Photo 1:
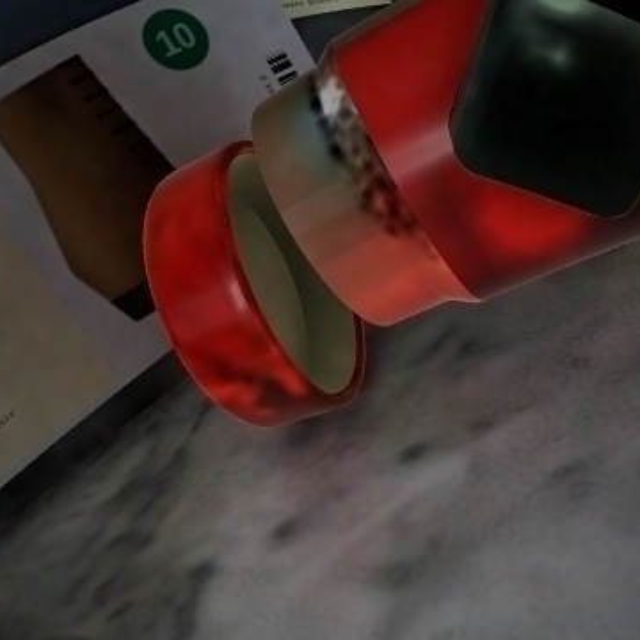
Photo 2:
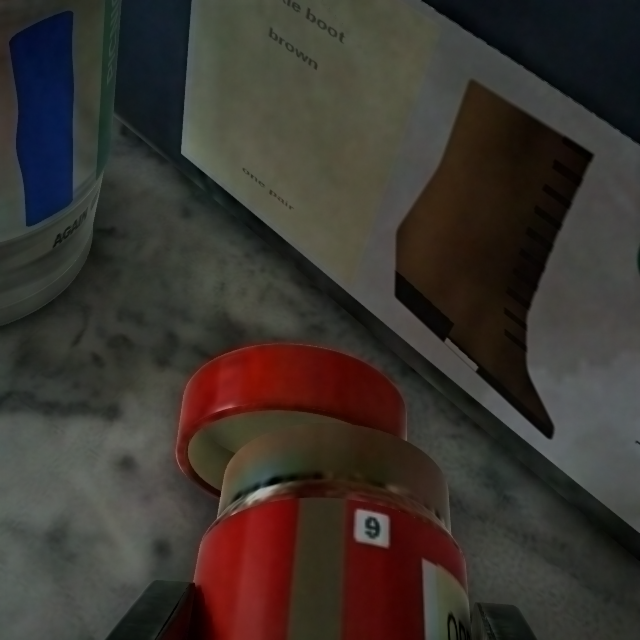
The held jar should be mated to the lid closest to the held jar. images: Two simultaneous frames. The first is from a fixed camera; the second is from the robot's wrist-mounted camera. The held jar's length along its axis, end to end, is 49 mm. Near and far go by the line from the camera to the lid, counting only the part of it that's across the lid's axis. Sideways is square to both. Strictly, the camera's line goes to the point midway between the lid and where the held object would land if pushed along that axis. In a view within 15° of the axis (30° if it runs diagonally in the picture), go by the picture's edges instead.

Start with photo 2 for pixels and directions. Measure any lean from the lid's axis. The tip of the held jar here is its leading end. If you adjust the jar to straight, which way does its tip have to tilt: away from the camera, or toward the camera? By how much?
Toward the camera, 7 degrees
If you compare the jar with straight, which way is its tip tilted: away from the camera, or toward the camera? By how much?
Away from the camera, 7 degrees
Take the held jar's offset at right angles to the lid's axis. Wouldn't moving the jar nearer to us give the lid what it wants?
No
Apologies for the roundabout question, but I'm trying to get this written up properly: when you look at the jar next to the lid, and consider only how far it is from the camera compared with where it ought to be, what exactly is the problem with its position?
It's too close to the camera
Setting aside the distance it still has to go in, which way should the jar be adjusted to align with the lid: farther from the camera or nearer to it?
Farther
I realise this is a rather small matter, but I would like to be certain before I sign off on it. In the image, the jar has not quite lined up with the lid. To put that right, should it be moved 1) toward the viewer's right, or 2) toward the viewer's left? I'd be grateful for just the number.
2
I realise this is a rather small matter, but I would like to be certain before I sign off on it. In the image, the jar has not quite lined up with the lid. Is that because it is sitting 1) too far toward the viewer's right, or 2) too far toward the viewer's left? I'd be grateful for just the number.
1
